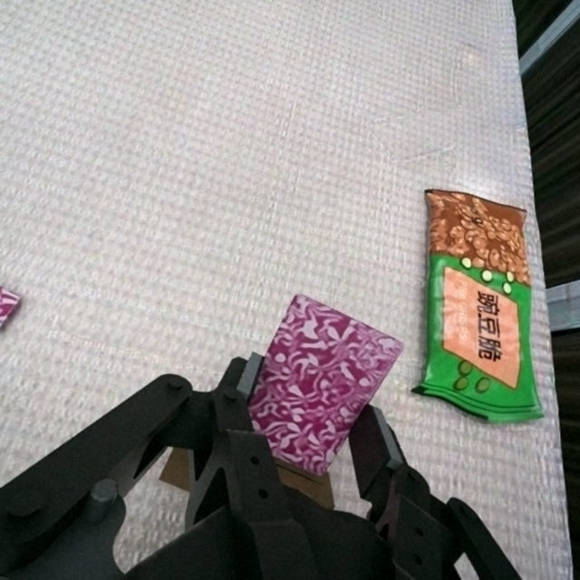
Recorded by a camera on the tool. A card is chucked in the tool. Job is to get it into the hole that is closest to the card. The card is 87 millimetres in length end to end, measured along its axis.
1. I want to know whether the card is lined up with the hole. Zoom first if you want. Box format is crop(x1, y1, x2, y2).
crop(120, 250, 400, 530)
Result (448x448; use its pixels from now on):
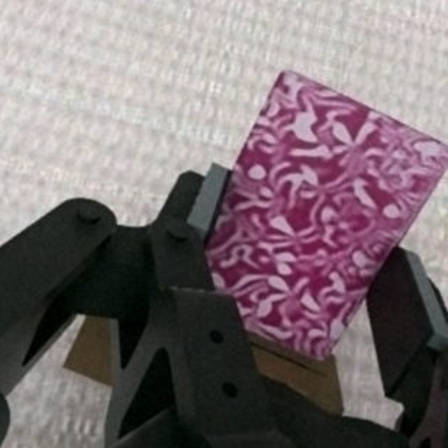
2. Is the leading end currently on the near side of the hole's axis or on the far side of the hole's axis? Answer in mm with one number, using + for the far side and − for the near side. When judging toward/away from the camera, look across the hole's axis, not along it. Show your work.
Leading end at (246, 331), hole at (229, 334)
Gap along the axis ≈ 2.5 mm
Pushed straight in, it lands at (243, 337)
Its miss has a component of 4.9 px to the far side
Scale that way ≈ 1.97 px/mm
Offset = 4.9 / 1.97 = 2.5 mm
Answer: +2.5
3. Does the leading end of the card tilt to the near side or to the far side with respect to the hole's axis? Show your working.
If it were straight, the card would be seen about 55° from end-on
It's seen about 50° from end-on
Its rear end leans 55 - 50 = 5° to the near side, so its leading end points to the far side
Answer: Far side
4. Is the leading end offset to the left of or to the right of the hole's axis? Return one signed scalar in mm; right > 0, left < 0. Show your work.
Leading end at (246, 331), hole at (229, 334)
Gap along the axis ≈ 2.5 mm
Pushed straight in, it lands at (243, 337)
Its miss has a component of 13.6 px right
Scale that way ≈ 3.09 px/mm
Offset = 13.6 / 3.09 = 4.4 mm
Answer: +4.4
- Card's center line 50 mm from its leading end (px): (314, 210)
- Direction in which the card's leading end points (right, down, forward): [-0.43, 0.87, 0.24]
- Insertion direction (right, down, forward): [-0.44, 0.89, 0.15]
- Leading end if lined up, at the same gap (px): (233, 327)
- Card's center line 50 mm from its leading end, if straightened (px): (314, 203)
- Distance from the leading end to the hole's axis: 5.1 mm
